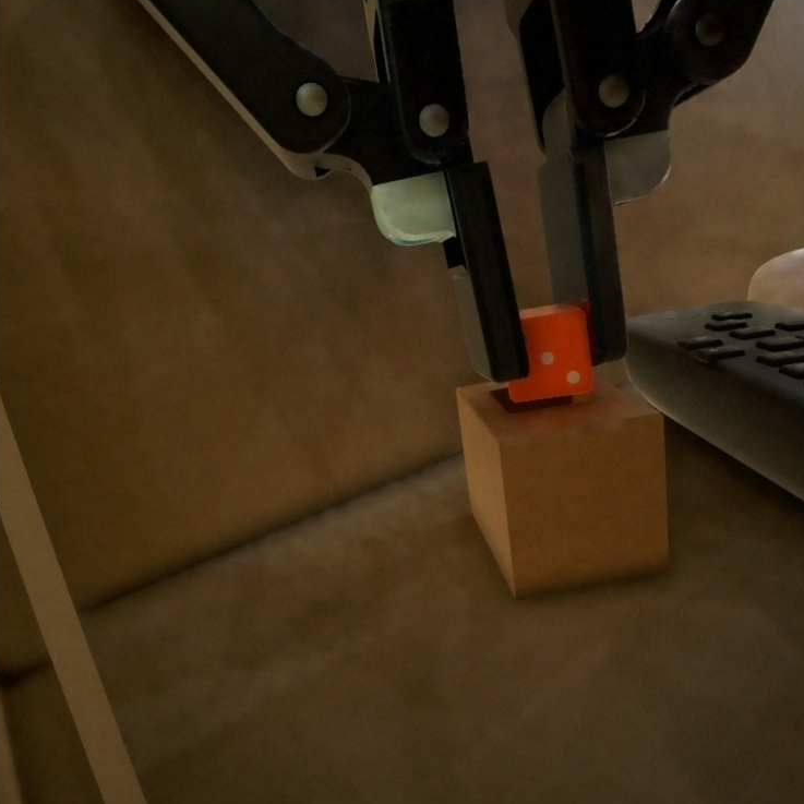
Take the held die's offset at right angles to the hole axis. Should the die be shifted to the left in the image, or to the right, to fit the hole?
It should be shifted to the left.
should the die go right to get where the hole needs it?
no
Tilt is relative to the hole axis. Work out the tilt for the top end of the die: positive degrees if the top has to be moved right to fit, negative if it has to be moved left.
+3°
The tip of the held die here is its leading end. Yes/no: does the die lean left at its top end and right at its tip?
yes
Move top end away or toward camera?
toward
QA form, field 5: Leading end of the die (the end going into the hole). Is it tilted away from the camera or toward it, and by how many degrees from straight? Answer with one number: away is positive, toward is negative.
-2°
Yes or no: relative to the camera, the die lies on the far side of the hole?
No
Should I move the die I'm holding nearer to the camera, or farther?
I should move it farther.
